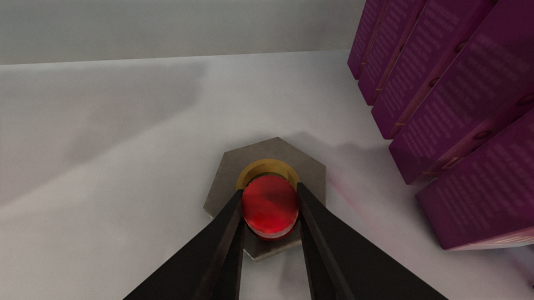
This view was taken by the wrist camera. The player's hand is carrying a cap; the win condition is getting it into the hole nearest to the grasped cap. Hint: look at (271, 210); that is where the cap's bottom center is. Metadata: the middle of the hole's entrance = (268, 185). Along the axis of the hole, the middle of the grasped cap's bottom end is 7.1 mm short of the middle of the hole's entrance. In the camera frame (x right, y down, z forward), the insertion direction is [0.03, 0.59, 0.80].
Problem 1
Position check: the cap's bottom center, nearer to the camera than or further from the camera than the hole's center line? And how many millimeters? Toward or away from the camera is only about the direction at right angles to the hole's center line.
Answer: 20.1 mm nearer
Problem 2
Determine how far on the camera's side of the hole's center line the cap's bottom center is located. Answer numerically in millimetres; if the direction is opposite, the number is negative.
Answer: 20.1
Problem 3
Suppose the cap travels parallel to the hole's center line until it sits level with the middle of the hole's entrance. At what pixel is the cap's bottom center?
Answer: (271, 214)
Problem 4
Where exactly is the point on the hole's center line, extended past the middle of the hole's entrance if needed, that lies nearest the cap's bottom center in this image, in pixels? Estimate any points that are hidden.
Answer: (267, 180)
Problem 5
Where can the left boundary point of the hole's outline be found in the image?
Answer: (241, 187)
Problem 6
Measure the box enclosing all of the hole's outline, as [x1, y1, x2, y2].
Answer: [241, 163, 294, 211]
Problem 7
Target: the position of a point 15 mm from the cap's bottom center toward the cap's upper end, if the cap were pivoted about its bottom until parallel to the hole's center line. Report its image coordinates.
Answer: (270, 201)
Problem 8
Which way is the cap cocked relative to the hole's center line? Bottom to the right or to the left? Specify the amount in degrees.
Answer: 1 deg right
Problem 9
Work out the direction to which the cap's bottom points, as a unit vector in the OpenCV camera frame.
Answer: [0.04, 0.49, 0.87]
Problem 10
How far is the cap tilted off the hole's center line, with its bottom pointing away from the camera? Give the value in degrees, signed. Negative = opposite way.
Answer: 7
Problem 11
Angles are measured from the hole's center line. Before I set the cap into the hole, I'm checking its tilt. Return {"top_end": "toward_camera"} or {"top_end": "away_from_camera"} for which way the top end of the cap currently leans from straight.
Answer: {"top_end": "toward_camera"}
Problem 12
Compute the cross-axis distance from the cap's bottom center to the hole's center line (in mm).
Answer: 20.1
